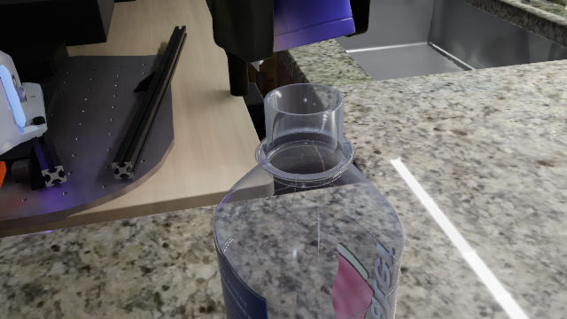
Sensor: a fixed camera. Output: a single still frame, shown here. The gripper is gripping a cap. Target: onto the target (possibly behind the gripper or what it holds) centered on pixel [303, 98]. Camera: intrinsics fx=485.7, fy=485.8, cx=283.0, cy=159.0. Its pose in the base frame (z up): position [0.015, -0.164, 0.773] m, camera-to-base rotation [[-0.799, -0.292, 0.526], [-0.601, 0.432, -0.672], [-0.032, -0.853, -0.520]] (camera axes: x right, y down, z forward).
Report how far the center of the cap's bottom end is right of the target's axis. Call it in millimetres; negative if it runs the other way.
0

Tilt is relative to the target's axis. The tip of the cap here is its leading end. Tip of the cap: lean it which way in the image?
Left

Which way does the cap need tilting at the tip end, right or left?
Left

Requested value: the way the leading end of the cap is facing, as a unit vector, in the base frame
[-0.33, 0.12, -0.94]

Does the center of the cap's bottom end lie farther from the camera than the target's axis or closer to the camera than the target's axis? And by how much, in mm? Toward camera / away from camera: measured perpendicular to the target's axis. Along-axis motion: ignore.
0 mm

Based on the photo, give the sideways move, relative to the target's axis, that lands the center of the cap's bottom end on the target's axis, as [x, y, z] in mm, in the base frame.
[0.0, 0.4, 0.0]

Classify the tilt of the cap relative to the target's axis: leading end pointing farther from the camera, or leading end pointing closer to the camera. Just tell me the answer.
Closer

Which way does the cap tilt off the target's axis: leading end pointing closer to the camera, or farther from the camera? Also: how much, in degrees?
Closer, 17 degrees

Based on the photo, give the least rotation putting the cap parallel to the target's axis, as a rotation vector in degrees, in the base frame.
[-7, -19, 0]

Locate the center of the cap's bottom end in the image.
[304, 44]

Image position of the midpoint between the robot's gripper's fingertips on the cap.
[291, 40]

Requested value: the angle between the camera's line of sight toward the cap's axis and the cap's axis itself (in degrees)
89 degrees

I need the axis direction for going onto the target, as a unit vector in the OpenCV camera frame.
[0.03, 0.85, 0.52]

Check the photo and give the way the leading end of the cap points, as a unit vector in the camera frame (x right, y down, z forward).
[0.22, 0.95, 0.24]

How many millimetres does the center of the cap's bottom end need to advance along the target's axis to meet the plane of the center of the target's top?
17 mm

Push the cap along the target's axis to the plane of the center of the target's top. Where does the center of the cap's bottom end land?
[304, 98]

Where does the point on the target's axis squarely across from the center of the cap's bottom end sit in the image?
[303, 44]
